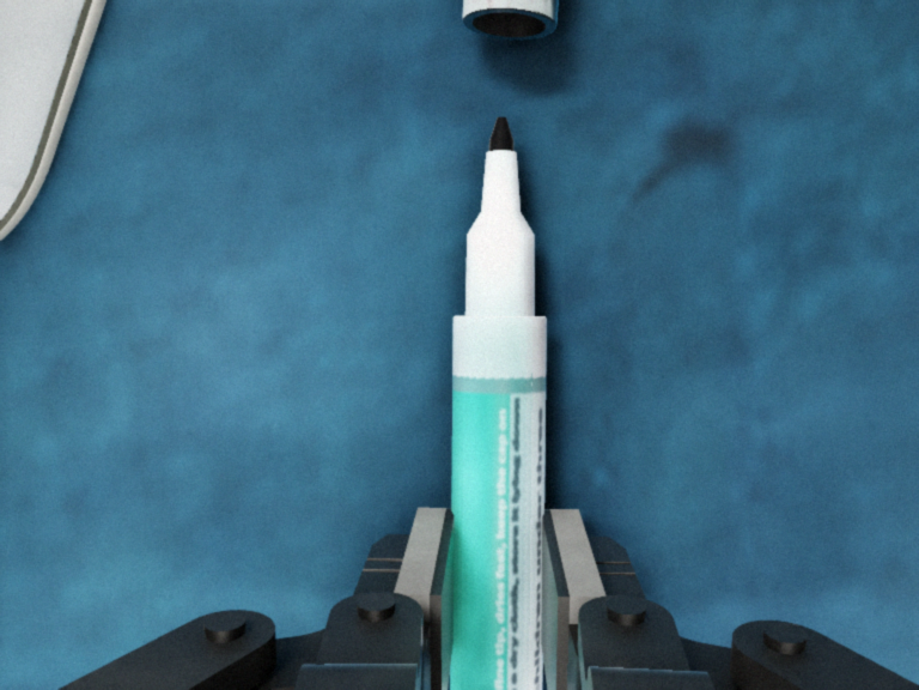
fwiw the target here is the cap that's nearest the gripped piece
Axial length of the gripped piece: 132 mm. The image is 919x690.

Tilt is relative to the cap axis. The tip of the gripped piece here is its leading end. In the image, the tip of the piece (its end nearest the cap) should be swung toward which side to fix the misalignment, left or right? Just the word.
right
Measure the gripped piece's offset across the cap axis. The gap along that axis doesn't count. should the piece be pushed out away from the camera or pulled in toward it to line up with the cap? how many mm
pulled in toward the camera, 2.0 mm
